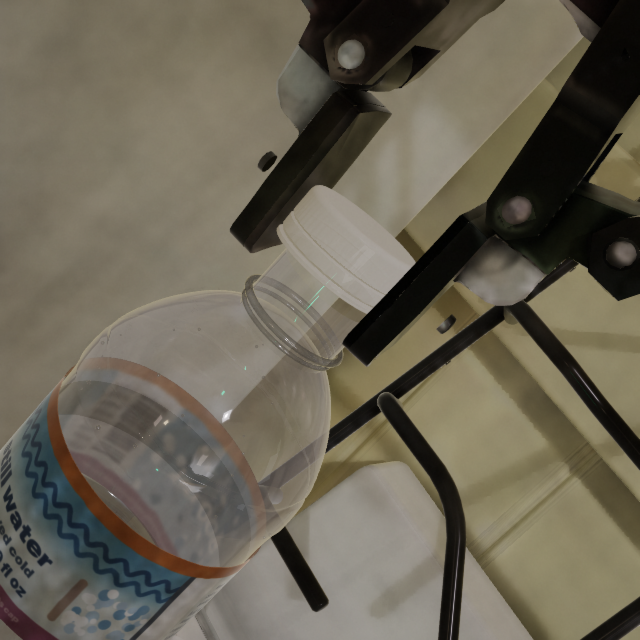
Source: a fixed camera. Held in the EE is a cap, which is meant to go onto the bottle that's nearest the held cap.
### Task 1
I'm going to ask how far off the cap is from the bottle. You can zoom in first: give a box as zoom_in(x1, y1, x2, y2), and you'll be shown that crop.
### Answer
zoom_in(120, 120, 450, 450)
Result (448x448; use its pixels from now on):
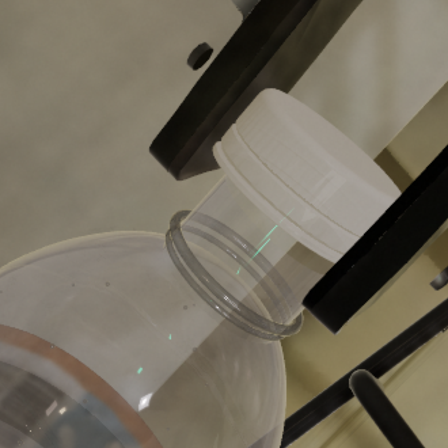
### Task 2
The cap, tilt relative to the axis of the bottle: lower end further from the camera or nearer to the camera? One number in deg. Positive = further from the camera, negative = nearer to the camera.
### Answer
-3
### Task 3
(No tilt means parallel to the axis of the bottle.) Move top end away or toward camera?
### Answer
toward
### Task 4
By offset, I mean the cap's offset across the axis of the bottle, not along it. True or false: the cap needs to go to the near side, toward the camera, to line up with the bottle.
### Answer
False
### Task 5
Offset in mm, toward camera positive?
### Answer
12 mm
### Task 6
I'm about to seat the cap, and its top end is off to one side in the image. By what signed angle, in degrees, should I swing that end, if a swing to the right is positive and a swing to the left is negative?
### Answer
3°
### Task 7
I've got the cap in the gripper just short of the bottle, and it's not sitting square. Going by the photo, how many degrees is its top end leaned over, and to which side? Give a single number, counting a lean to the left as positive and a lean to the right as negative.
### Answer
3°
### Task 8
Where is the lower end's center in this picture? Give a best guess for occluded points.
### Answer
x=286, y=206
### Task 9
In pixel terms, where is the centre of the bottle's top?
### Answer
x=240, y=267
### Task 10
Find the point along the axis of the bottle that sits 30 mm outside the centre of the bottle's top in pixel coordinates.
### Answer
x=362, y=135
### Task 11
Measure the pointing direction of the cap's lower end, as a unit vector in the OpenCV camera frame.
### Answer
[-0.63, 0.74, 0.25]
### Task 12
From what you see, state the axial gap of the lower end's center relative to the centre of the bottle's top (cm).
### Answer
1.6 cm
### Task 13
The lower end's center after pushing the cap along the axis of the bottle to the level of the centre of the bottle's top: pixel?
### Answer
x=218, y=279
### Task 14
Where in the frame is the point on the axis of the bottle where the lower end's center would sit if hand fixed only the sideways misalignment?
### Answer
x=305, y=197
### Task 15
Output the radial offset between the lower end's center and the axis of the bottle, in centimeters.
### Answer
1.2 cm
